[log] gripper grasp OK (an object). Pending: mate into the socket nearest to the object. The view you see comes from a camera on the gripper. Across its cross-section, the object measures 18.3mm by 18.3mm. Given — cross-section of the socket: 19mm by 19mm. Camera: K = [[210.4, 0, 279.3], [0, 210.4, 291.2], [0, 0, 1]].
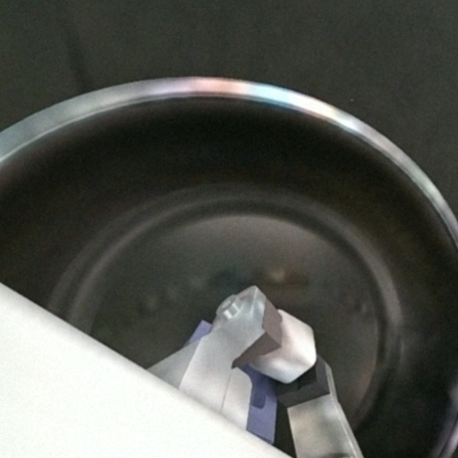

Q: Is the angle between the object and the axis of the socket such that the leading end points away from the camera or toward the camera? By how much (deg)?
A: away, 2 degrees

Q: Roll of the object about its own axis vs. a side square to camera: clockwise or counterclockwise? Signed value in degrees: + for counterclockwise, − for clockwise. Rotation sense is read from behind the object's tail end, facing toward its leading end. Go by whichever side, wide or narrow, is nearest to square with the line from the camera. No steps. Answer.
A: 33

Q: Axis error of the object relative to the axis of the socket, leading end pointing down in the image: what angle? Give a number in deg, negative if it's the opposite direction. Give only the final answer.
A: -1

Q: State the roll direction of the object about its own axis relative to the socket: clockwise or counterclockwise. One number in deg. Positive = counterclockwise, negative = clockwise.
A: 3

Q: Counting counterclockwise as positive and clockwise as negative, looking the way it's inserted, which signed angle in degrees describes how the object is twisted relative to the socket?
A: 3°

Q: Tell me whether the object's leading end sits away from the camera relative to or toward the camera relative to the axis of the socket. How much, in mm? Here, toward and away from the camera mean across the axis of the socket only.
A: away, 2 mm

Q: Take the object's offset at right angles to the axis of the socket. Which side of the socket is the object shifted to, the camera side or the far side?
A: The far side, 2 mm.
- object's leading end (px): (268, 358)
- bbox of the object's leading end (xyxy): [245, 332, 286, 386]
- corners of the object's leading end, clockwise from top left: (252, 332), (286, 350), (286, 386), (245, 368)
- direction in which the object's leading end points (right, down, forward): [-0.58, 0.66, 0.48]
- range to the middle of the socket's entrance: 9.4 cm
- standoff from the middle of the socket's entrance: 13 mm
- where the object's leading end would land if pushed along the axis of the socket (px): (250, 375)
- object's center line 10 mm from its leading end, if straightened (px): (283, 344)
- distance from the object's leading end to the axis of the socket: 2 mm
